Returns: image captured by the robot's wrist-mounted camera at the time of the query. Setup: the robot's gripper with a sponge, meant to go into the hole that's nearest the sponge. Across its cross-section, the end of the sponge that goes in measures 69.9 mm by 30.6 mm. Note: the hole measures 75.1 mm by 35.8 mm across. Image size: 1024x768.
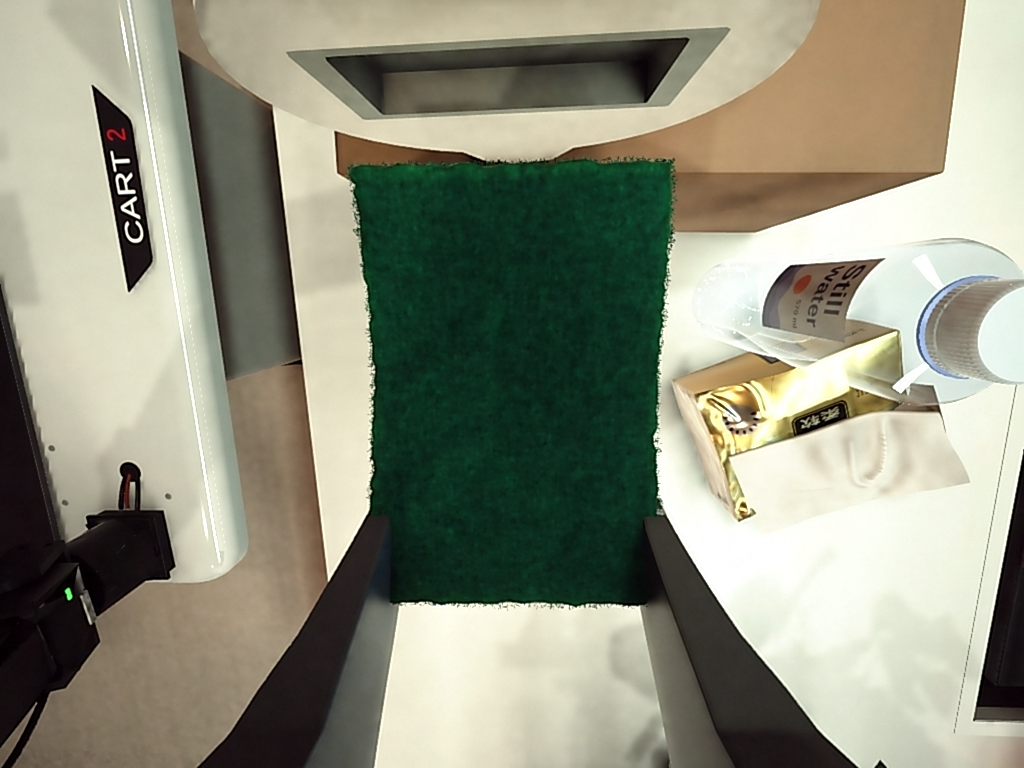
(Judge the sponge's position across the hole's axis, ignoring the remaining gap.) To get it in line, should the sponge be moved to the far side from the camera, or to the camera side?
To the far side from the camera, 5.4 mm.
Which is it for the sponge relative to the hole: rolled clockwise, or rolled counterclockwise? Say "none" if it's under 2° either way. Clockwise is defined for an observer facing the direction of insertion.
none
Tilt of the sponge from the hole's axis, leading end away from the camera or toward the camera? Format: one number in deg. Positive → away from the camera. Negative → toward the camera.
3
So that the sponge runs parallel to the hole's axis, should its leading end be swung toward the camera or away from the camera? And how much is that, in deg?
3° toward
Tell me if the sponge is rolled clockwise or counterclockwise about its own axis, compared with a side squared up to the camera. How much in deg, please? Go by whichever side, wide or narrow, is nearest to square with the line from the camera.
2° counterclockwise
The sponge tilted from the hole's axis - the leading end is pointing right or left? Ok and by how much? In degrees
1° right
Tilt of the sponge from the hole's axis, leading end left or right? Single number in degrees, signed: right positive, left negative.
1
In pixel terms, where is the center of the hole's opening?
(508,82)
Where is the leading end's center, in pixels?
(511,175)
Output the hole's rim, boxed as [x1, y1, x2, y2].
[323, 36, 690, 115]
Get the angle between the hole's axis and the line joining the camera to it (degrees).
70
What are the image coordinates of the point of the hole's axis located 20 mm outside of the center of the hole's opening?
(510,172)
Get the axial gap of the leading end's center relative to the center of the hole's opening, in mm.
21.9
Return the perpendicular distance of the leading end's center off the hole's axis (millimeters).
5.4
